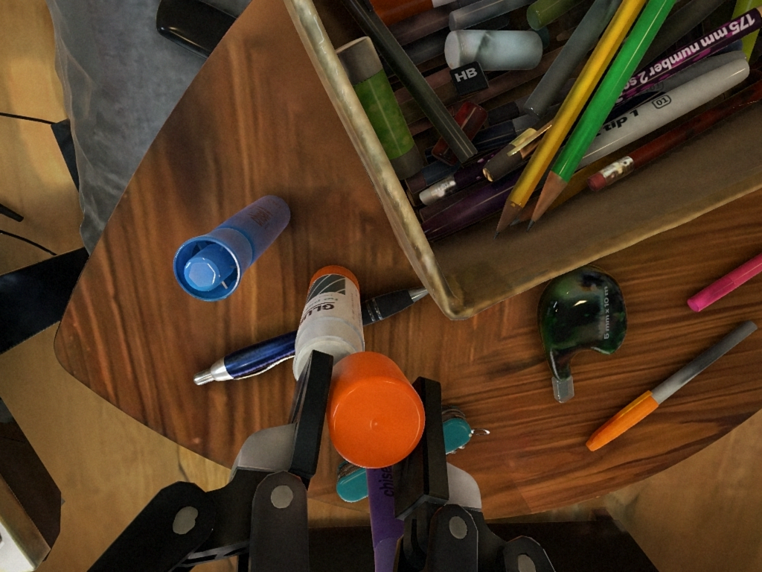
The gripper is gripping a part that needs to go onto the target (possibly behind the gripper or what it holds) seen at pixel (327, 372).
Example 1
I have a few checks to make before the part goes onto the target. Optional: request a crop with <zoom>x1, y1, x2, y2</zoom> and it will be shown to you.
<zoom>250, 270, 500, 520</zoom>
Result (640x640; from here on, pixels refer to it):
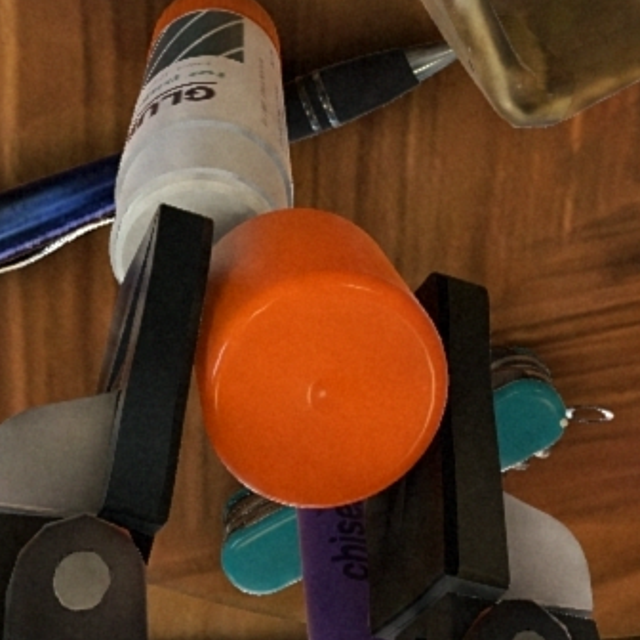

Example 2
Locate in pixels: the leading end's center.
x=293, y=309

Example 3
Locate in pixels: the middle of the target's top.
x=198, y=261

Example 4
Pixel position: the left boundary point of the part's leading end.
x=185, y=320

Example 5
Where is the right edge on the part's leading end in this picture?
x=397, y=300

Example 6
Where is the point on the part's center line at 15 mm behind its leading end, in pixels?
x=316, y=358

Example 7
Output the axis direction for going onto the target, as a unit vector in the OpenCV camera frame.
[-0.09, -0.30, 0.95]

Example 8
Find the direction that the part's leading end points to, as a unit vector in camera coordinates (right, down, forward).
[-0.21, -0.13, 0.97]

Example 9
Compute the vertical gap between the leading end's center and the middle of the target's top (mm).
8

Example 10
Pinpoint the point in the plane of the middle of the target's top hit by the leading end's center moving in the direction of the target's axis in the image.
x=290, y=278

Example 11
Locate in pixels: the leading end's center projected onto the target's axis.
x=196, y=292

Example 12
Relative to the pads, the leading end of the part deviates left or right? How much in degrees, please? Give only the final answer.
0 degrees

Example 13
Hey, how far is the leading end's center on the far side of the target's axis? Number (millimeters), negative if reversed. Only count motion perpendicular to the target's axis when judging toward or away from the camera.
3

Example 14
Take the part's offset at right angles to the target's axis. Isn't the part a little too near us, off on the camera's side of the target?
No

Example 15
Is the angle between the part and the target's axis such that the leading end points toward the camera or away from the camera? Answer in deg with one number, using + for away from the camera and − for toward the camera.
9

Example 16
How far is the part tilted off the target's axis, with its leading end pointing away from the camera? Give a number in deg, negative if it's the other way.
9

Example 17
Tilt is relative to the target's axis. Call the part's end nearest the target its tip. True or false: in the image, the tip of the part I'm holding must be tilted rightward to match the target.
True
